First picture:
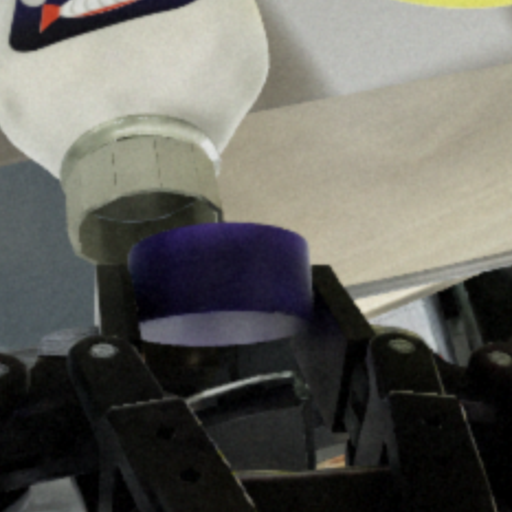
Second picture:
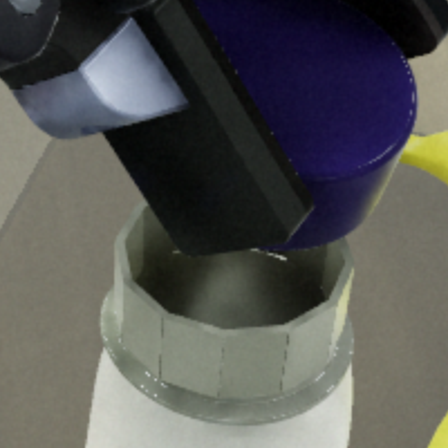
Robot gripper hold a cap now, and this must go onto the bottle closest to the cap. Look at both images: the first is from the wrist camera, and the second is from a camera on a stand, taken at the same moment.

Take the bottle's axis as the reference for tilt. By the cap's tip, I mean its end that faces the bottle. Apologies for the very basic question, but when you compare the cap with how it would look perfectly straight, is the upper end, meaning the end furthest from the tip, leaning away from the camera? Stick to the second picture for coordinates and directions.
No
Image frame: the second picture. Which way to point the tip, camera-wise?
Toward the camera.
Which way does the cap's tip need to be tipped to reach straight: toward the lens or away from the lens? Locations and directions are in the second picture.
Toward the lens, by 10°.
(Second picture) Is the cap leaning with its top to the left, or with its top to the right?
Top to the right
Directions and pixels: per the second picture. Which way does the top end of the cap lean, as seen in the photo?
Right
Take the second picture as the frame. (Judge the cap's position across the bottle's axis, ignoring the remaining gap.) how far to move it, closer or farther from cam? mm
closer, 15 mm
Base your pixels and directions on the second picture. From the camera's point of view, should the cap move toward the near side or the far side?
Toward the near side.
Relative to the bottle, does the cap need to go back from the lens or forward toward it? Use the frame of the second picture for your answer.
Forward toward the lens, 15 mm.
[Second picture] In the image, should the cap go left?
Yes
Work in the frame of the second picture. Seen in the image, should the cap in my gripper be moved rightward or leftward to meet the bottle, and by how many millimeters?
Leftward, 1 mm
